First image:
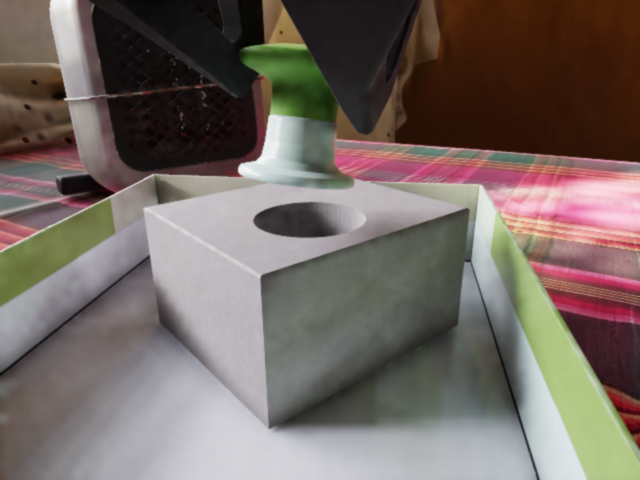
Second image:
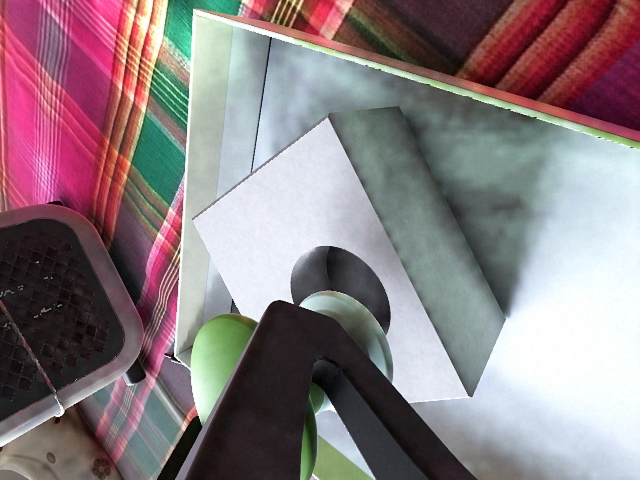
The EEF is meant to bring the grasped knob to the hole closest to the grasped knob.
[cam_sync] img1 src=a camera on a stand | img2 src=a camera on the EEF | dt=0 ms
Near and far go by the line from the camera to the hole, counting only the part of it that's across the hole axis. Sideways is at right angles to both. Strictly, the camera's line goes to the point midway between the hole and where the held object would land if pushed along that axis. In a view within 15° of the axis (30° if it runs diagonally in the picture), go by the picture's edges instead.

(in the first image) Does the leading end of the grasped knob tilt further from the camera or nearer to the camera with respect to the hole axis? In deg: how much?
Nearer, 8 deg
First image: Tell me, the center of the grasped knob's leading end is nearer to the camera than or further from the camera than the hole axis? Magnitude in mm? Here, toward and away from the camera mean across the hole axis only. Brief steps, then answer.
The first image: leading end at (296, 180), hole at (309, 218)
The second image: leading end at (339, 351), hole at (336, 301)
Let g be the gap along the axis, d the offset away from the first image's camera, and s the offset to the right in the first image
s ≈ -3.5 mm
In the first image it looks 10.2 mm out along the axis: 0.95 g + 0.31 d = 10.2
In the second image it looks 10.1 mm across the axis (down is positive): -0.79 d - 0.61 s = 10.1
Solving: g = 14.0 mm, d = -10.1 mm
Answer: Nearer, 10.1 mm
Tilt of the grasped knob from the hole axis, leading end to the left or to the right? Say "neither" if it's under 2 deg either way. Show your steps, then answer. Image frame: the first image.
Leading end at (296, 180)
30 mm back along its center line: (309, 62)
If it were straight, that would be at (293, 60)
The difference has a component of 16.7 px to the right
At about 4.02 px/mm, that's 16.7 / 4.02 = 4.2 mm
Its tail end leans asin(4.2 / 30) = 8° that way, so its leading end points to the left
Answer: Left
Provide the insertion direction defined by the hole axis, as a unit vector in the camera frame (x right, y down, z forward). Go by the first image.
[0.01, 0.93, 0.36]
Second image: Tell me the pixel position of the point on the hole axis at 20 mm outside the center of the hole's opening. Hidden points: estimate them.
(293, 336)
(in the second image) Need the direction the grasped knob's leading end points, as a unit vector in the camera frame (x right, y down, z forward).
[0.65, -0.13, 0.75]
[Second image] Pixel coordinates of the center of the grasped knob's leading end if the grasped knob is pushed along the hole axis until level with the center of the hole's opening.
(366, 325)
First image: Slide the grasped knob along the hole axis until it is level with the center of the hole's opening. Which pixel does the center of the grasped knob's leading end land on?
(297, 229)
